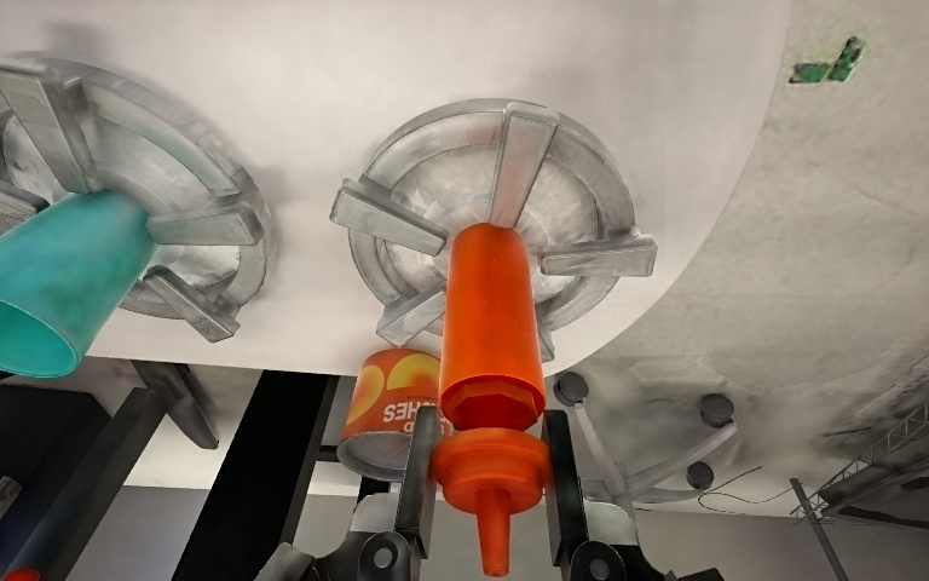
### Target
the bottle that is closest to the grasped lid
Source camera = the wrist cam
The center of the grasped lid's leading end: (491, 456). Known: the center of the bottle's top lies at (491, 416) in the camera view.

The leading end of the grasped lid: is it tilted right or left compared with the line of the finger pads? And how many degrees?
0.9° left
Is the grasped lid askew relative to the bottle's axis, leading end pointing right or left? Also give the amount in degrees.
0.1° right
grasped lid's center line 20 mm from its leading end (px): (491, 529)
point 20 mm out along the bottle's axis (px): (492, 479)
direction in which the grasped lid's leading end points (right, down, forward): [0.04, -0.69, 0.72]
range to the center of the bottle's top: 14.5 cm
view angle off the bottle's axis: 59.6°
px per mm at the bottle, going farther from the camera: 1.6
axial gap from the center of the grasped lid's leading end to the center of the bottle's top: 12.9 mm
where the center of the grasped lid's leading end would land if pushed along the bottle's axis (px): (491, 417)
